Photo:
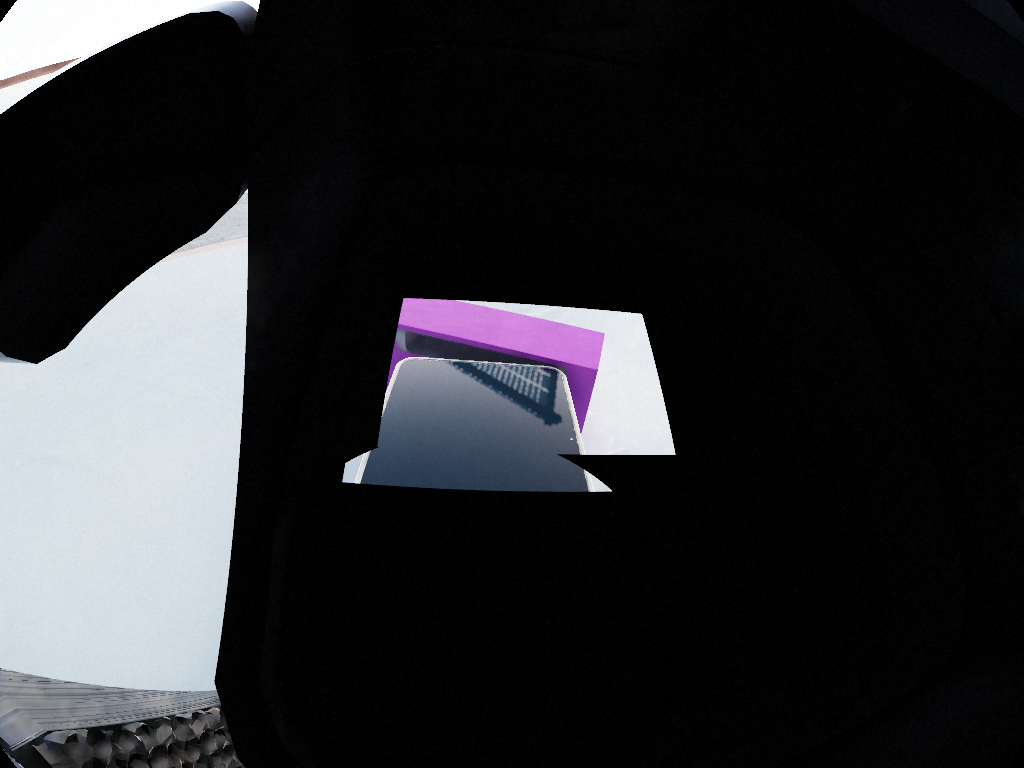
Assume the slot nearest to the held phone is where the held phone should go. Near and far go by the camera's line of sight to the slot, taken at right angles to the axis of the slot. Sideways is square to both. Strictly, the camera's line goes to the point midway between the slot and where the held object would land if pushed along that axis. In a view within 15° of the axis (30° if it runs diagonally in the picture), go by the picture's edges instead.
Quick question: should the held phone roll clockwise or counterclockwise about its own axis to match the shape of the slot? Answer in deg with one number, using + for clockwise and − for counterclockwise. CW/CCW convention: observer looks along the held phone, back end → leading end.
1.0
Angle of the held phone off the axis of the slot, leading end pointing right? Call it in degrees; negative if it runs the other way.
-15.5
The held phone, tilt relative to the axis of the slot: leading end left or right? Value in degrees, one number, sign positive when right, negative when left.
-15.5
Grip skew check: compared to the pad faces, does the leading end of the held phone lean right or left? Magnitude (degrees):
0.7° right
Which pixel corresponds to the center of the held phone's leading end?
(481, 369)
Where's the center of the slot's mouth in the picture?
(476, 358)
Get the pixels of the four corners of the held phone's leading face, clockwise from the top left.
(407, 355), (556, 365), (553, 382), (408, 373)
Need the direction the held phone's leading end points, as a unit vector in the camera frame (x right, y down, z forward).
[-0.03, -0.54, 0.84]
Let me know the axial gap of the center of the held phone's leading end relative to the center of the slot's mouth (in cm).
1.0
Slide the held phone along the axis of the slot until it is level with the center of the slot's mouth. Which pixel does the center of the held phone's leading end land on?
(487, 360)
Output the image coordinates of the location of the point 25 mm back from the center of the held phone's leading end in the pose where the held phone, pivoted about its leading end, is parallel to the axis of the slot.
(462, 395)
